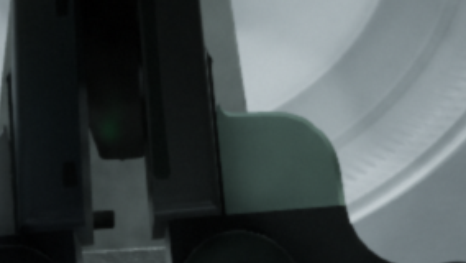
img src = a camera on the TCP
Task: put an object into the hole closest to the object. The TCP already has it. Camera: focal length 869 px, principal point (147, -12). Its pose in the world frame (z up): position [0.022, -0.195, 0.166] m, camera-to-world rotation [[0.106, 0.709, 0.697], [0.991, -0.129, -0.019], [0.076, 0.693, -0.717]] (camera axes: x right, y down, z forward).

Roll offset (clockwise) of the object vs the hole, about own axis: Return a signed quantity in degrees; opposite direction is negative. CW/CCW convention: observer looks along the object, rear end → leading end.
1
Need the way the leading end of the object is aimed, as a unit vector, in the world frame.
[0.96, -0.06, -0.26]
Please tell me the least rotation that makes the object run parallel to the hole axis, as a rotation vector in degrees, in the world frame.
[-1, -15, 0]
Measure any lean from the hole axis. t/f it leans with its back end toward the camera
true
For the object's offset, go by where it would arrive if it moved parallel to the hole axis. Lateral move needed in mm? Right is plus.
-9 mm
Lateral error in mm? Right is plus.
9 mm
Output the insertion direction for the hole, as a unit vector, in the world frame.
[1.00, -0.06, 0.00]
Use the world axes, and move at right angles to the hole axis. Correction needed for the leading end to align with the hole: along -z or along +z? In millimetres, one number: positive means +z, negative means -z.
0
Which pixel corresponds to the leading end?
(122, 155)
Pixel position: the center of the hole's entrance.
(83, 221)
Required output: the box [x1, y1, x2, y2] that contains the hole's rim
[52, 209, 114, 232]
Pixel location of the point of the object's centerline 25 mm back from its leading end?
(114, 97)
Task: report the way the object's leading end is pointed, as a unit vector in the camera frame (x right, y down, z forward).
[0.02, 0.51, 0.86]
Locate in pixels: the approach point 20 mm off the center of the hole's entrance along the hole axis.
(72, 159)
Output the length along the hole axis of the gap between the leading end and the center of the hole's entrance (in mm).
20
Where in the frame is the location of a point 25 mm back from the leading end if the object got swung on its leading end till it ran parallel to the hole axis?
(111, 60)
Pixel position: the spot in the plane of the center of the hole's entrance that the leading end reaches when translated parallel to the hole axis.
(129, 215)
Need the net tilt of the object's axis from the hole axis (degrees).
15
